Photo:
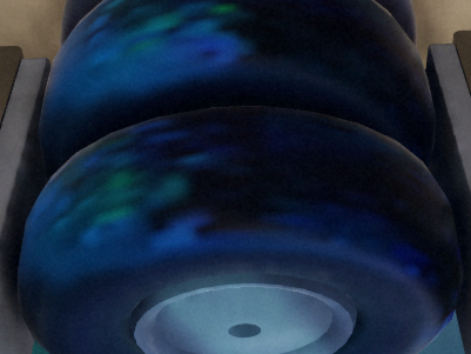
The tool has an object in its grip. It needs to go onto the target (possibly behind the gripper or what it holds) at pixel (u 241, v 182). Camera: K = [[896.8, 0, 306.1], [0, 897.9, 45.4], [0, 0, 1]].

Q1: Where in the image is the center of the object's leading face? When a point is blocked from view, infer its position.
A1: [243, 210]
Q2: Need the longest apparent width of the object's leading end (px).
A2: 383 px
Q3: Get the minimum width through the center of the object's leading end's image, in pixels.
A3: 202 px
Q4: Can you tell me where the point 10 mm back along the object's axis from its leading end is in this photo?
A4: [244, 297]
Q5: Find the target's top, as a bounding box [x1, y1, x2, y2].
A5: [54, 55, 420, 277]
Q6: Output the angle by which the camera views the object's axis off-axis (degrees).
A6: 59°
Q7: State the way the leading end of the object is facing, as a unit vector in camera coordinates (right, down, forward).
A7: [-0.06, -0.75, 0.66]
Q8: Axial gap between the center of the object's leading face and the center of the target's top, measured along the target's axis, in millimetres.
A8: 2.6 mm
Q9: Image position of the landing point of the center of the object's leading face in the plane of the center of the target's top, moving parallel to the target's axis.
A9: [243, 190]
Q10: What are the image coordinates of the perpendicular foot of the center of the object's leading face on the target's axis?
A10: [241, 202]
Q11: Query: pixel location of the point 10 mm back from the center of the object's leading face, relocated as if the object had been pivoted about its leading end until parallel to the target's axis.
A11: [245, 294]
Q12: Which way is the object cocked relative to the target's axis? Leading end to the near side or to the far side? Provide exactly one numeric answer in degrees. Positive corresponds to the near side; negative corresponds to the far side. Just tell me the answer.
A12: 4
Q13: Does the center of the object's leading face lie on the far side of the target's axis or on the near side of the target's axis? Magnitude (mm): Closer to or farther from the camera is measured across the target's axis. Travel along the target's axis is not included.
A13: far side, 1.5 mm
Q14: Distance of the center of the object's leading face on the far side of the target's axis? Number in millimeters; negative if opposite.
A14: 1.5
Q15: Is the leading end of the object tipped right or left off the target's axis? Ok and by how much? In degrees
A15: 0°
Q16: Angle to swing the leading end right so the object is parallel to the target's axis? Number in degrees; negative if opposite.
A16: 0
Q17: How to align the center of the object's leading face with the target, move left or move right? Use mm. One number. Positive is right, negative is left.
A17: -0.2
